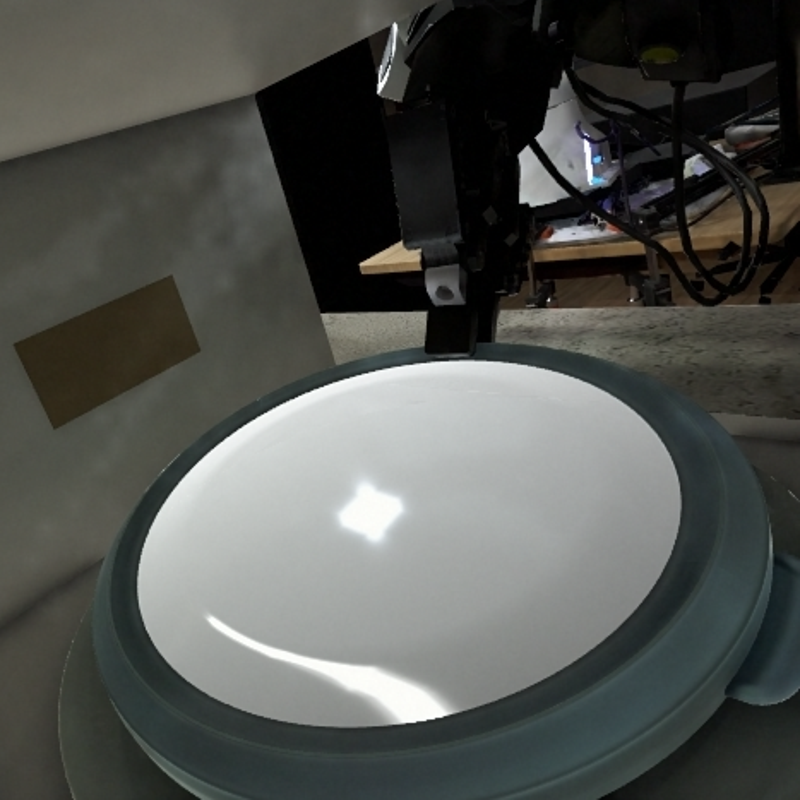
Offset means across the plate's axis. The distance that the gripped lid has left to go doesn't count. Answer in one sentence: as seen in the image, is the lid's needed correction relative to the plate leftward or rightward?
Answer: Its needed correction is leftward.
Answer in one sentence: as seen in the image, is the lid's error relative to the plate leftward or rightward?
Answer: Its error is rightward.
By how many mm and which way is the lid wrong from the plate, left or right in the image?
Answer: 4 mm right
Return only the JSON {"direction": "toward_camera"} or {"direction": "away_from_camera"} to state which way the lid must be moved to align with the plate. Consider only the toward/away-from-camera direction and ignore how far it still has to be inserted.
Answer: {"direction": "away_from_camera"}
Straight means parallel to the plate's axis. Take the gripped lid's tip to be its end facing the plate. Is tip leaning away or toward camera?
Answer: away
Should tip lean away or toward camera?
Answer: toward
